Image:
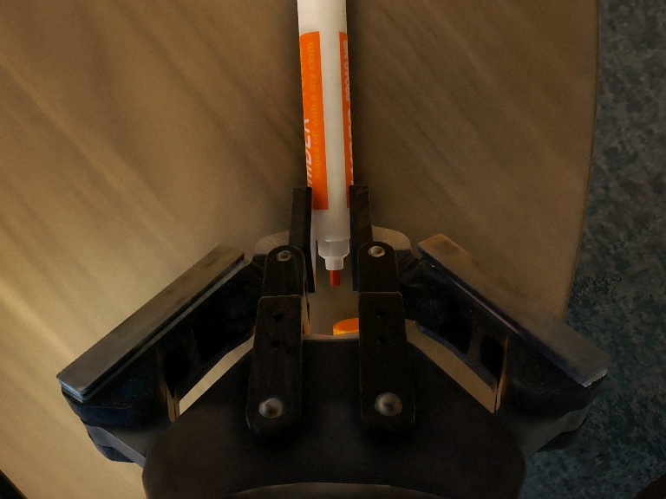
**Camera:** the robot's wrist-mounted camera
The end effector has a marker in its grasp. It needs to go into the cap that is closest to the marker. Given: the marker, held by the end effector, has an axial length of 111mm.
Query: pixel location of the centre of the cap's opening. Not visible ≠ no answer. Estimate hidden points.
[352, 324]
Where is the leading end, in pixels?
[335, 285]
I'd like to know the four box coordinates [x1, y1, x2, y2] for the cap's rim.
[336, 319, 367, 330]
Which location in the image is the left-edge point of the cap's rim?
[336, 326]
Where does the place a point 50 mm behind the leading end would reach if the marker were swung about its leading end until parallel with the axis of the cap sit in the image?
[318, 158]
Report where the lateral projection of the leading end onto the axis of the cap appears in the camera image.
[346, 282]
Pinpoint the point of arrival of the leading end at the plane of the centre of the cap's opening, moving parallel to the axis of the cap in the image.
[341, 327]
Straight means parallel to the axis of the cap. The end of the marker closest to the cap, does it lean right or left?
It leans left.
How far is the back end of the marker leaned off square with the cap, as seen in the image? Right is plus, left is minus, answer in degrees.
4.7°
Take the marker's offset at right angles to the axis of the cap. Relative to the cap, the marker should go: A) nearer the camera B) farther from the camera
B
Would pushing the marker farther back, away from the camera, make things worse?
No
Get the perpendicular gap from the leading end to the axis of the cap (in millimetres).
5.0 mm
